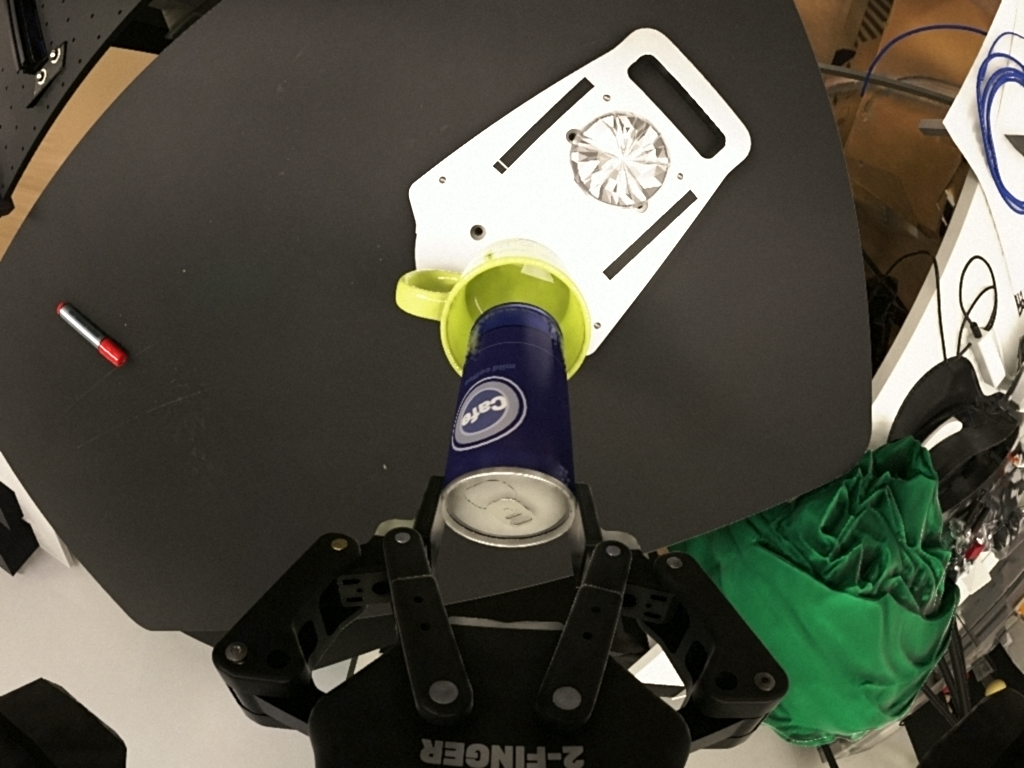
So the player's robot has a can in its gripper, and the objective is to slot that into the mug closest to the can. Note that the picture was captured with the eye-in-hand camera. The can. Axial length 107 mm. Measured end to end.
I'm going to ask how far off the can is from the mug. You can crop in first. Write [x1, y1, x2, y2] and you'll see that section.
[310, 150, 750, 590]
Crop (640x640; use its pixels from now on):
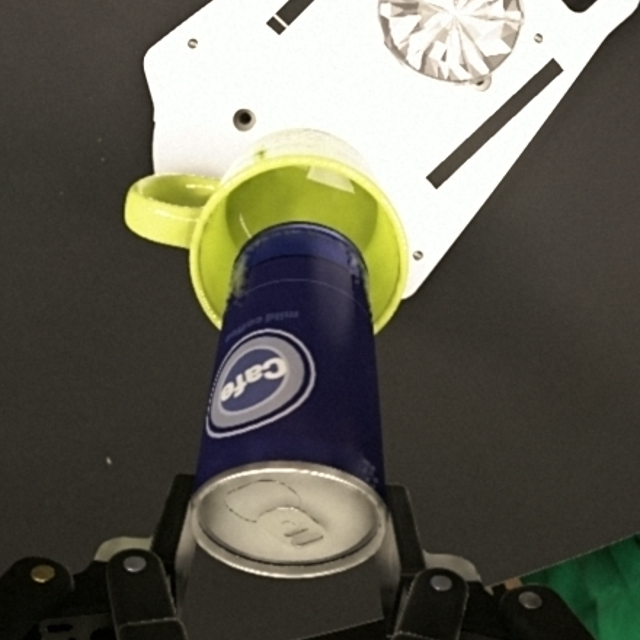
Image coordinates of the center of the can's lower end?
x=300, y=278
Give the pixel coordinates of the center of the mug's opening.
x=299, y=265
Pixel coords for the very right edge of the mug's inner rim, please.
x=401, y=269
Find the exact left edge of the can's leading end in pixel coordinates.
x=232, y=276
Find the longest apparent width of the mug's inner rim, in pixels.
203 px
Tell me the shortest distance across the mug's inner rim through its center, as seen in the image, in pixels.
191 px
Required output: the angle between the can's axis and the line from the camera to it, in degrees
36 degrees
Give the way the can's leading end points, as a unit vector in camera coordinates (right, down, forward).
[0.04, -0.66, 0.75]
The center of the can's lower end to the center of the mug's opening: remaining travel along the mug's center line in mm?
14.4 mm
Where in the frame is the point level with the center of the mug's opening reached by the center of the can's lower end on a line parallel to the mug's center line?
x=300, y=265
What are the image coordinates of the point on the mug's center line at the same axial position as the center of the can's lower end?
x=298, y=278
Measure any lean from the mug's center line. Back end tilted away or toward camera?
away
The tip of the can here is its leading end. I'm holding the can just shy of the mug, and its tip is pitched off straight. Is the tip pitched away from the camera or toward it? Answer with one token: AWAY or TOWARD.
TOWARD
